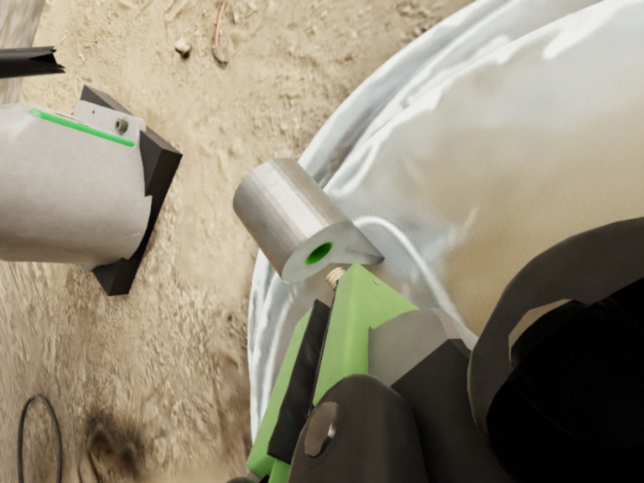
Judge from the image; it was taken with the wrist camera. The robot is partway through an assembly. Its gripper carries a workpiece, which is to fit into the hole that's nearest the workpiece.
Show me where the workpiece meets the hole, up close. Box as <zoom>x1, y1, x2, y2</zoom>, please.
<zoom>260, 210, 360, 310</zoom>
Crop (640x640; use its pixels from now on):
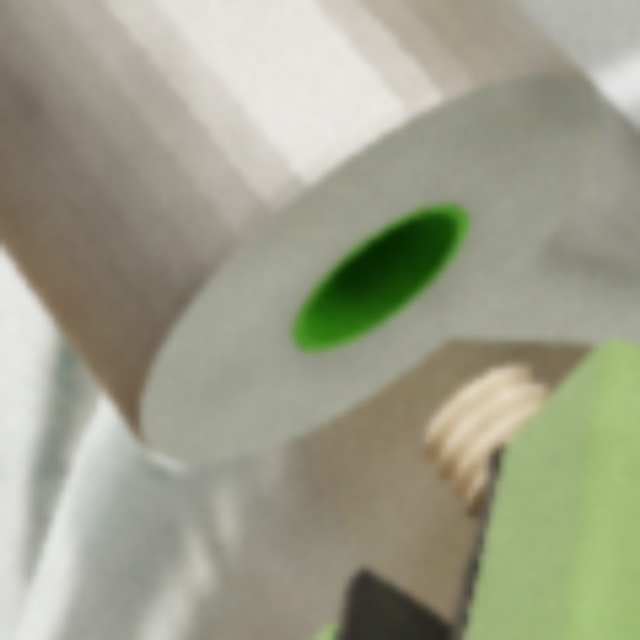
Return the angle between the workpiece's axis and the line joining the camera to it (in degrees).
71°
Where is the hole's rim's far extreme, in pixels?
(402,304)
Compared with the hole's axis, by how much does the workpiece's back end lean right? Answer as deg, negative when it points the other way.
-1
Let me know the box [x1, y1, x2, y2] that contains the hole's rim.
[303, 212, 457, 342]
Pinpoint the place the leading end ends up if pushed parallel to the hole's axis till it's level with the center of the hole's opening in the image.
(354,255)
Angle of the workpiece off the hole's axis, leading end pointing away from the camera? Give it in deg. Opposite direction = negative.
3
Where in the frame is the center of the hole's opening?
(381,278)
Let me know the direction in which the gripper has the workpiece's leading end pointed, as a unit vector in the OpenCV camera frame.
[-0.57, -0.70, 0.43]
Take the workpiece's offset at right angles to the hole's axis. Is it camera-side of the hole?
Yes.
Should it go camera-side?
No.
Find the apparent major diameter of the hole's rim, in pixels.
189 px
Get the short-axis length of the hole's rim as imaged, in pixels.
68 px
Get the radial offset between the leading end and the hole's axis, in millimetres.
4 mm
